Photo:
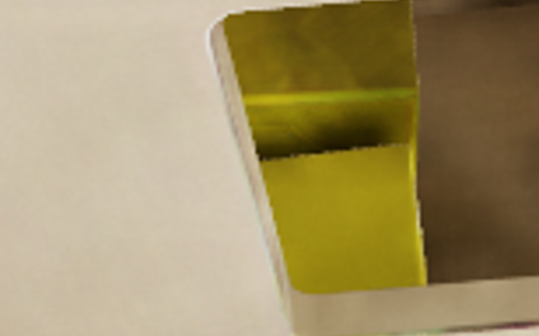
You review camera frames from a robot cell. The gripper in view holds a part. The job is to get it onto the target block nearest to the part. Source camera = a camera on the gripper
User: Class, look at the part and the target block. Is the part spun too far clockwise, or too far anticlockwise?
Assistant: anticlockwise

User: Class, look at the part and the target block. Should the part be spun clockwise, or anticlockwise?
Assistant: clockwise

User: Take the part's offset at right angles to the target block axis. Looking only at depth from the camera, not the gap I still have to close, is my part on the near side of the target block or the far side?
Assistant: It's on the far side.

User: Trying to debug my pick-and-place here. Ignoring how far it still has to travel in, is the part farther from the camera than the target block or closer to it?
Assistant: Farther

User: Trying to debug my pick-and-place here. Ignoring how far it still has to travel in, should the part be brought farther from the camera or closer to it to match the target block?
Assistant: Closer
